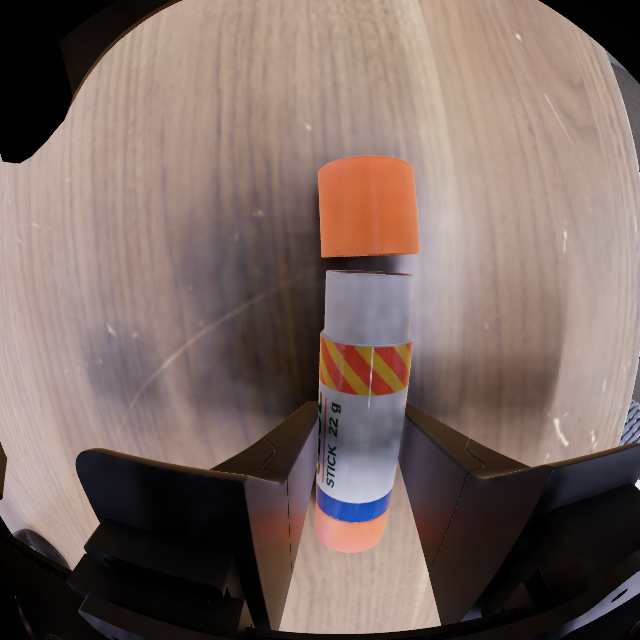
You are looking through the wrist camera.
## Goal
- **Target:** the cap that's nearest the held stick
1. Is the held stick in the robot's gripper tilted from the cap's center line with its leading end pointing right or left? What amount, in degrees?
right, 5°
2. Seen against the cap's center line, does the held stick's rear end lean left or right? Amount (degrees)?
left, 5°
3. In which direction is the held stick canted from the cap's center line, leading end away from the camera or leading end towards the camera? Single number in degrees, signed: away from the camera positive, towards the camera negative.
0
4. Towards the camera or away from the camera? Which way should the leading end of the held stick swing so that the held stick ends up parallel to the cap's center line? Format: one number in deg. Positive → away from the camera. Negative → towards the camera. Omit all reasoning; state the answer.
0
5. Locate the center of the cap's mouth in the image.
(370, 255)
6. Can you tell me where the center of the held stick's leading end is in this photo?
(370, 272)
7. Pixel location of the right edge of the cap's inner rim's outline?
(416, 253)
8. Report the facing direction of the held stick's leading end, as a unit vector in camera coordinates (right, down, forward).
[0.03, -0.98, -0.19]
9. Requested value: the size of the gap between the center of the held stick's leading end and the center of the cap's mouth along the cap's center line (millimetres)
5 mm
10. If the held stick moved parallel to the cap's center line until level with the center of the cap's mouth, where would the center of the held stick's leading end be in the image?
(369, 255)
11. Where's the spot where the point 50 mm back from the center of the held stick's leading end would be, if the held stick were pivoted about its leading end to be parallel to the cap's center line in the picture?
(372, 432)
